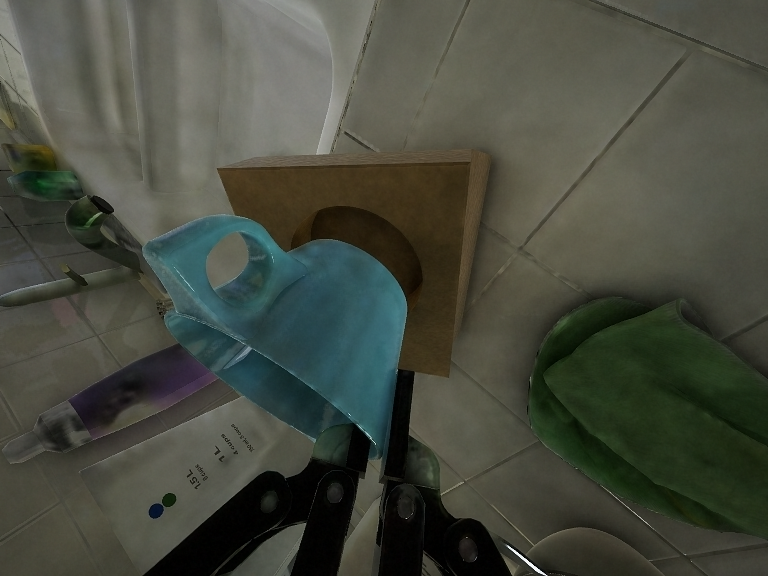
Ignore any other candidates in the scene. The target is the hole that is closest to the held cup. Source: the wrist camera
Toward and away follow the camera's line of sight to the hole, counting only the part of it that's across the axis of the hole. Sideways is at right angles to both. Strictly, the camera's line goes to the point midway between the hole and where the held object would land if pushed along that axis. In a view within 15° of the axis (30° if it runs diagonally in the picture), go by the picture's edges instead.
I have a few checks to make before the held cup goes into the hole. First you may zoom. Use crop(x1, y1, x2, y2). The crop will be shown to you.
crop(210, 70, 550, 410)
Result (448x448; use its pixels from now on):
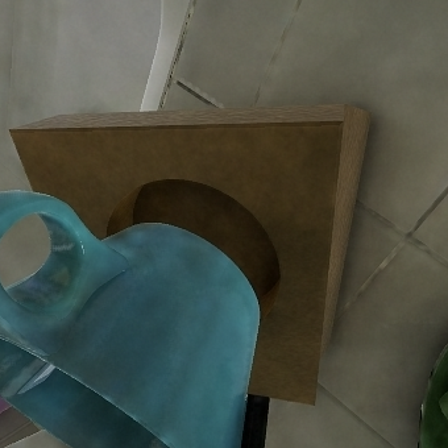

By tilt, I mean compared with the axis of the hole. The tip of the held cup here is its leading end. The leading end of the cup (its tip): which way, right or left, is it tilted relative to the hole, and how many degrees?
Right, 4°

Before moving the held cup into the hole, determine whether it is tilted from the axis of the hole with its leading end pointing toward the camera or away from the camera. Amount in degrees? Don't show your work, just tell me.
Toward, 14°

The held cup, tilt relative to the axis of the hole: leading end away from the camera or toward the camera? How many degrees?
Toward, 14°

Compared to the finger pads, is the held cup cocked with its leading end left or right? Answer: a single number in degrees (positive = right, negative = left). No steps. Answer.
14

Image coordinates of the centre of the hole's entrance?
[189, 270]

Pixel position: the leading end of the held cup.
[186, 289]

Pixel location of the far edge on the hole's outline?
[156, 322]

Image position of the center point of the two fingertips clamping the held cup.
[238, 403]

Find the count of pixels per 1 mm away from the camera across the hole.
1.8

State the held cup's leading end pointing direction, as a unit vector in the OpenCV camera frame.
[0.42, -0.66, 0.62]

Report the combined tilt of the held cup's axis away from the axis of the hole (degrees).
14°
